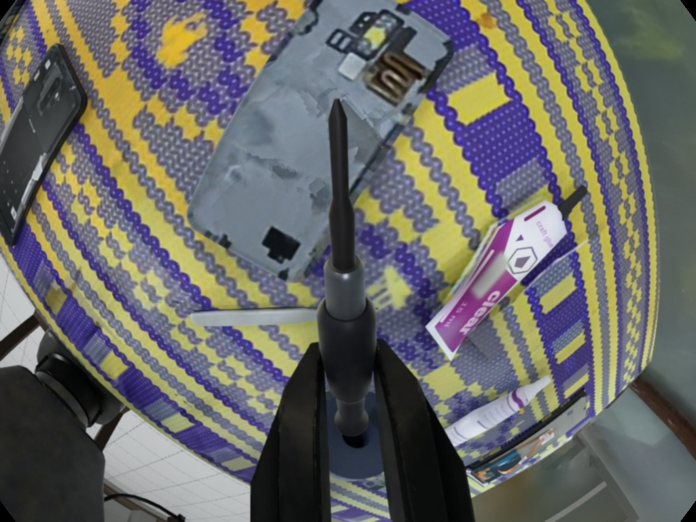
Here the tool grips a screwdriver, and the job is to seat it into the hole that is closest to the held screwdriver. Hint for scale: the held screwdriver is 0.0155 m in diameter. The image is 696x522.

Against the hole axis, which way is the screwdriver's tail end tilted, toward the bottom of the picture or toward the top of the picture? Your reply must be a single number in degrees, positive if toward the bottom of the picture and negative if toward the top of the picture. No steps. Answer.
-1

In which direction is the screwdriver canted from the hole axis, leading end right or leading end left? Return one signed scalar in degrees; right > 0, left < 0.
7

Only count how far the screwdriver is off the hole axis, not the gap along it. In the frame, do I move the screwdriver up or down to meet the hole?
down

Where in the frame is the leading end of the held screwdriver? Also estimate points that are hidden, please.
(351, 421)

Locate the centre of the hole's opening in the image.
(357, 433)

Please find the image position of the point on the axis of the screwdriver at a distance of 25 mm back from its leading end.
(350, 405)

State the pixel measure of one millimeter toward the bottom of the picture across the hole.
1.8

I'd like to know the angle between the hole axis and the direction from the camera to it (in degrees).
13

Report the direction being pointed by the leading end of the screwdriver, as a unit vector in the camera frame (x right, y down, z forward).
[0.02, 0.72, 0.69]

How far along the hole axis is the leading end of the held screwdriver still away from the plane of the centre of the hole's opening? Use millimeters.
Can't tell exactly from nearly end-on: probably 8 to 25 mm. A look from the side would help.

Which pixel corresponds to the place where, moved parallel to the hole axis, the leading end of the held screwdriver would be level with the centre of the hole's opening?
(347, 429)

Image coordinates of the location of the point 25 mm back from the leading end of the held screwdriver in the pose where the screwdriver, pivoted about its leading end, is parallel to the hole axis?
(358, 406)

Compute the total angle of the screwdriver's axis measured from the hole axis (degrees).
7
